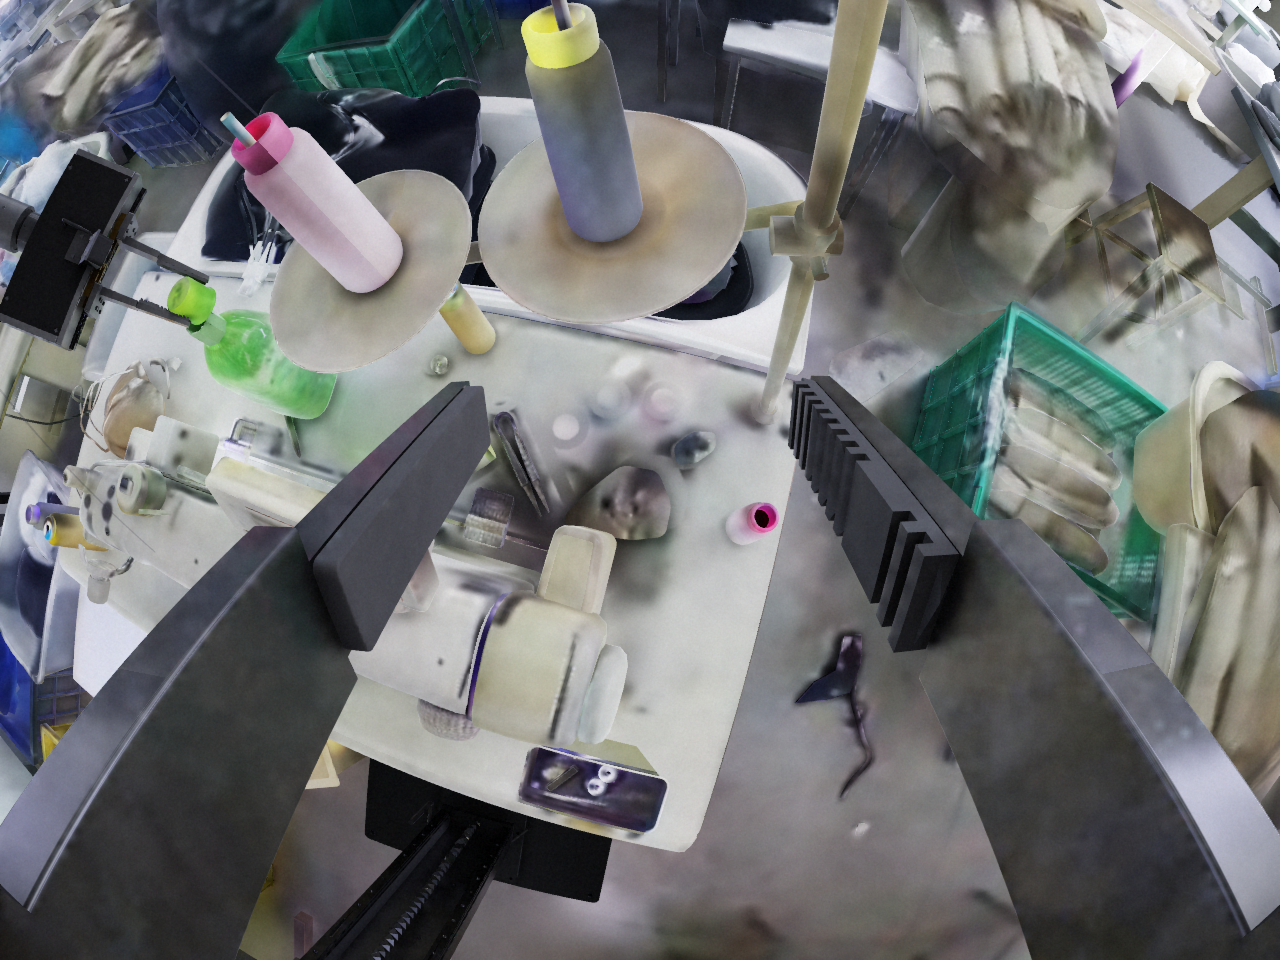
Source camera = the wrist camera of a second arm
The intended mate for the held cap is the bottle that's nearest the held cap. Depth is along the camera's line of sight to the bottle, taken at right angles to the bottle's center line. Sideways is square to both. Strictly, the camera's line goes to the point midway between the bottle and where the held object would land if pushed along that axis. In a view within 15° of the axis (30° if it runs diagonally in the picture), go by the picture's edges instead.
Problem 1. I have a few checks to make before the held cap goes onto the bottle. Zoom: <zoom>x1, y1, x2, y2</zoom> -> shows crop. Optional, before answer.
<zoom>150, 260, 250, 360</zoom>
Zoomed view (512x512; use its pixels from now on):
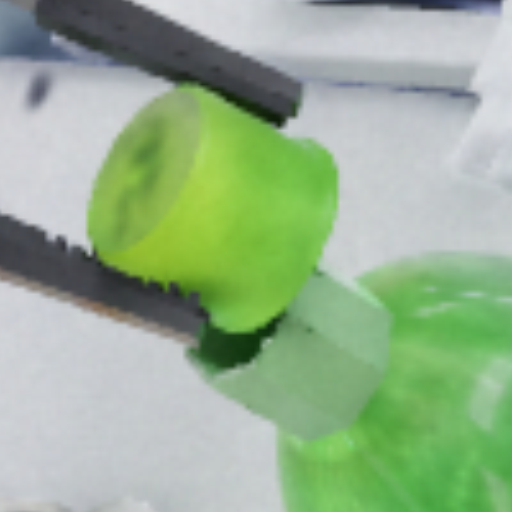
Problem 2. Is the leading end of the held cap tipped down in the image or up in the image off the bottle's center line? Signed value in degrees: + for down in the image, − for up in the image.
-1
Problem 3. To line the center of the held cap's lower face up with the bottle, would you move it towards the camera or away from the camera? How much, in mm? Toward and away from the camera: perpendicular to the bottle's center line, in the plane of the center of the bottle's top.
away, 2 mm
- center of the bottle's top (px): (239, 305)
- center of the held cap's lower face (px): (271, 237)
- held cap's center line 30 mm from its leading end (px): (164, 169)
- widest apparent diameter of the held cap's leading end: 210 px
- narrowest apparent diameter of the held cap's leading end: 108 px
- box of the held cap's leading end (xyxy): [202, 143, 343, 333]
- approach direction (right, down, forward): [0.02, 0.16, 0.99]
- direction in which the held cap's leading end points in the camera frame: [0.04, 0.16, 0.99]
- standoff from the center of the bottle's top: 3 mm
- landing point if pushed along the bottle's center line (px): (282, 244)
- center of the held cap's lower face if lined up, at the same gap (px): (228, 298)
